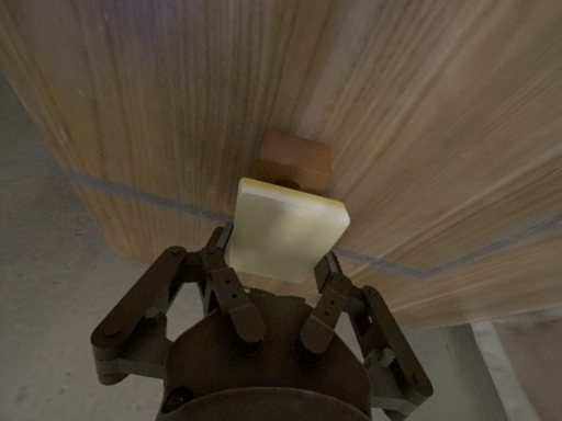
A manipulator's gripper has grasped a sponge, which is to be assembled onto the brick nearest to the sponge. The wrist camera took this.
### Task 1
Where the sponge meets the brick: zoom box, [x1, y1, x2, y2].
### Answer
[180, 100, 370, 290]
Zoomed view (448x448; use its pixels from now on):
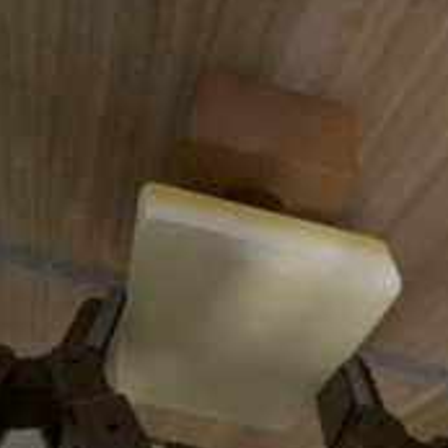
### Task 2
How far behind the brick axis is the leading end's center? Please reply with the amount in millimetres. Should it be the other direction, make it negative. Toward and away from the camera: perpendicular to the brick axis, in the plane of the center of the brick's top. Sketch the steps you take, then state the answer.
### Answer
Leading end at [228, 311], brick at [235, 264]
Gap along the axis ≈ 15.1 mm
Pushed straight on, it lands at [233, 278]
Its miss has a component of 14.6 px away from the viewer
Scale that way ≈ 1.69 px/mm
Offset = 14.6 / 1.69 = 8.6 mm
Answer: 8.6
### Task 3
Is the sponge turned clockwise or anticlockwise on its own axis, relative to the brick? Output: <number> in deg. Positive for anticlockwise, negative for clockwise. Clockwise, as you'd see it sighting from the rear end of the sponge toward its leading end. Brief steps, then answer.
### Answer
Across its leading end, its midline runs from [129, 289] to [323, 333]
Matched to the brick, that would run from [129, 290] to [323, 332]
So it's rolled about 1° clockwise
Answer: -1
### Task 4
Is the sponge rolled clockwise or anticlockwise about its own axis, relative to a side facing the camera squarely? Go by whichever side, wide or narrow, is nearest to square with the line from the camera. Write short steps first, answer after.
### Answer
Across its leading end, its midline runs from [129, 289] to [323, 333]
Square to the camera, that would run from [129, 298] to [327, 324]
So it's rolled about 9° clockwise
Answer: clockwise
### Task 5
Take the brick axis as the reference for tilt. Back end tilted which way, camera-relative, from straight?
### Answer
Toward the camera.
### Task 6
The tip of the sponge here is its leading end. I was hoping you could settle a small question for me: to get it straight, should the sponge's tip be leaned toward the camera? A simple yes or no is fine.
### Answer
Yes
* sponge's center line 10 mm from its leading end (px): [225, 334]
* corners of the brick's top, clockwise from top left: [183, 132], [361, 177], [268, 345], [152, 321]
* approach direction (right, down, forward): [0.11, -0.76, 0.65]
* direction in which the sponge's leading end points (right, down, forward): [0.10, -0.73, 0.68]
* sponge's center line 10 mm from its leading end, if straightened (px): [225, 335]
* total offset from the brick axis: 8.6 mm
